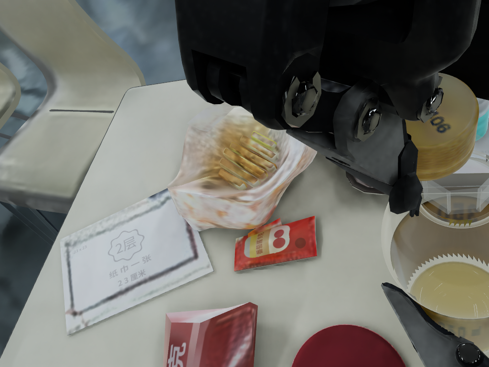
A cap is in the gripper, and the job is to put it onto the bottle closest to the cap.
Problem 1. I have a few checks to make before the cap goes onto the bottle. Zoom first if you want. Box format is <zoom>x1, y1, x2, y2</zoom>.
<zoom>269, 30, 489, 250</zoom>
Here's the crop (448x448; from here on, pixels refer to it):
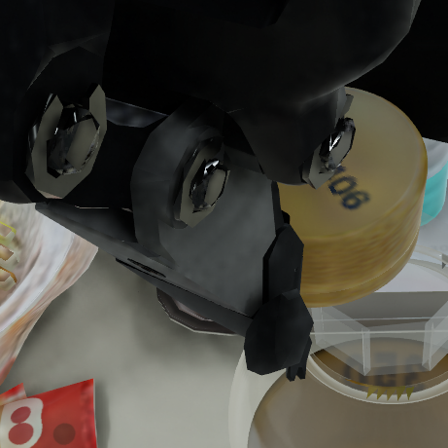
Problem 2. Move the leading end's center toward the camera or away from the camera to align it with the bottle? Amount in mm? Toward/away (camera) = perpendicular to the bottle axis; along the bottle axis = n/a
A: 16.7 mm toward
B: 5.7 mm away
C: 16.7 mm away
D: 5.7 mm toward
D
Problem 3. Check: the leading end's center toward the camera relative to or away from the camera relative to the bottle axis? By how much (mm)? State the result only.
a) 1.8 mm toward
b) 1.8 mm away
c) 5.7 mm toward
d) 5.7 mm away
d
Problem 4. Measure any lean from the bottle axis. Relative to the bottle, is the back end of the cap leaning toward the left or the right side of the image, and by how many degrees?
Toward the right side, 3 degrees
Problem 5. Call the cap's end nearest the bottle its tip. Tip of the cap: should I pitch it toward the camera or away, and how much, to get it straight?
Toward, 2°
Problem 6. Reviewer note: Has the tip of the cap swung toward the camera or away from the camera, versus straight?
The tip has swung 2° away from the camera.
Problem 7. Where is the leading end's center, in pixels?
x=312, y=227
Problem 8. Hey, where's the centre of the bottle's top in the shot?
x=387, y=268
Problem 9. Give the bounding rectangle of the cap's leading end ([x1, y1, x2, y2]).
[215, 152, 418, 308]
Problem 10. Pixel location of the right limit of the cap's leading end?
x=418, y=223
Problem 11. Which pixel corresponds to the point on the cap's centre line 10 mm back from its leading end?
x=313, y=189
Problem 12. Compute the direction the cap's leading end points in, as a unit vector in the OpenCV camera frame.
[0.34, 0.48, 0.81]
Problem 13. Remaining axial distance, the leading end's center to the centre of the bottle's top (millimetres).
4.0 mm
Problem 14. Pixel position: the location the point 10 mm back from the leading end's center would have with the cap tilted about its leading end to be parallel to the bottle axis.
x=309, y=187
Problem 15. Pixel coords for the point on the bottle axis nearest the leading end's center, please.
x=387, y=253
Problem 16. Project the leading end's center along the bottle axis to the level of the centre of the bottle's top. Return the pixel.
x=313, y=241
